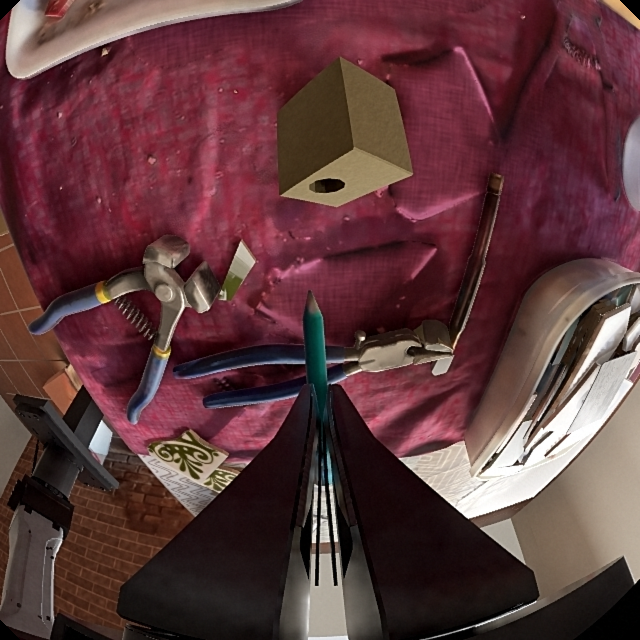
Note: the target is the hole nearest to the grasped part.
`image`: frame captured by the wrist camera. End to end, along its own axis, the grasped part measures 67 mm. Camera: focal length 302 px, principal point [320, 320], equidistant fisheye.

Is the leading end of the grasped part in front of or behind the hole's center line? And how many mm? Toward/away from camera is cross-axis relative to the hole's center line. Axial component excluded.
Behind, 6 mm

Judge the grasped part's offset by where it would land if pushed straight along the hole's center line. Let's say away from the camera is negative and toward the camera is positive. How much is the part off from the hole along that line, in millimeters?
-6 mm

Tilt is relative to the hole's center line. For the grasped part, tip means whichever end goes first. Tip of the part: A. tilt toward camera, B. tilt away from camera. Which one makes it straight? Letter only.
A

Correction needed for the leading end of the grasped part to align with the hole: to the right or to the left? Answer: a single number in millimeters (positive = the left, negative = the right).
-8

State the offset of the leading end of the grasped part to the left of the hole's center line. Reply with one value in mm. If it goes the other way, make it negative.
8
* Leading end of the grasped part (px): [309, 290]
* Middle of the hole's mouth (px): [327, 186]
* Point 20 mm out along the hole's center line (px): [332, 243]
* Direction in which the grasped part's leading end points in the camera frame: [-0.07, -1.00, 0.05]
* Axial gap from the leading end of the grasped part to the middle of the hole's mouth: 34 mm
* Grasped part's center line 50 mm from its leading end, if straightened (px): [320, 434]
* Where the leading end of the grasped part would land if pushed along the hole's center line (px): [303, 194]
